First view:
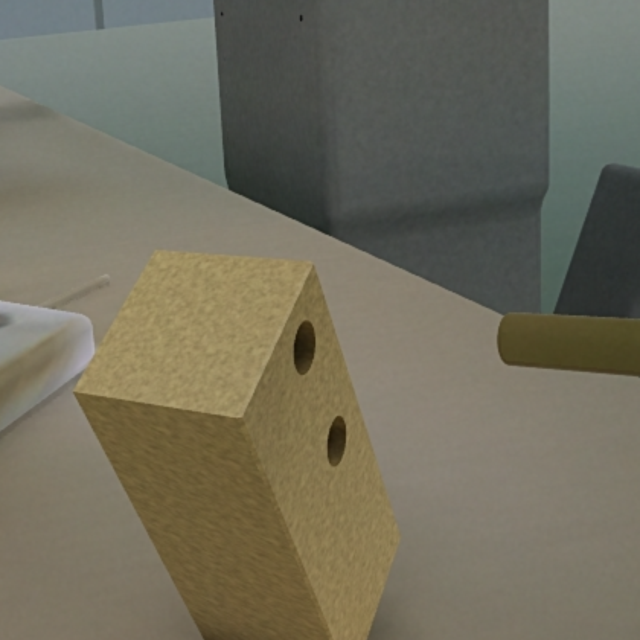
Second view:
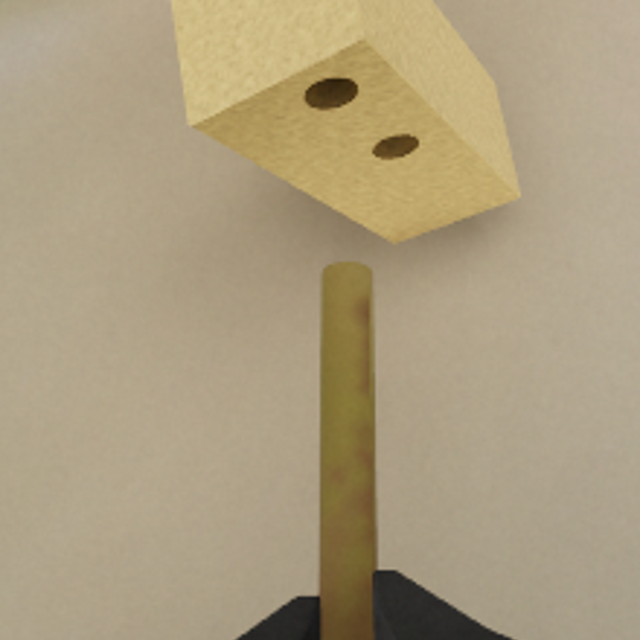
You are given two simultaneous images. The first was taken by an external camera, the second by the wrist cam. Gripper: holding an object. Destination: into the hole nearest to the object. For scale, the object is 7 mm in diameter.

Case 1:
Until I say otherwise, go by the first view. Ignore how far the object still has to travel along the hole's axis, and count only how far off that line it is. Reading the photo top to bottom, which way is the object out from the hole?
Toward the top

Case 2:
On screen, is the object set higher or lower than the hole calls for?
higher

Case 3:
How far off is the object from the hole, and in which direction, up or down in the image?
4.3 mm up

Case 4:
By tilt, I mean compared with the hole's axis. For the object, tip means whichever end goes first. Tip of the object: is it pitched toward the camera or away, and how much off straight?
Away, 11°

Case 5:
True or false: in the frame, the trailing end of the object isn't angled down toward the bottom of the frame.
True

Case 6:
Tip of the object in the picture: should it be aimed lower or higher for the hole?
higher

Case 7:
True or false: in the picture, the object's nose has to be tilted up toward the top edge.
True

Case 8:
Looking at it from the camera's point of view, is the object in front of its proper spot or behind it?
front

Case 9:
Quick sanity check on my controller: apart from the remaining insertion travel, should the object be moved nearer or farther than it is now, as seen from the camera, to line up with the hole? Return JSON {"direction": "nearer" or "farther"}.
{"direction": "farther"}
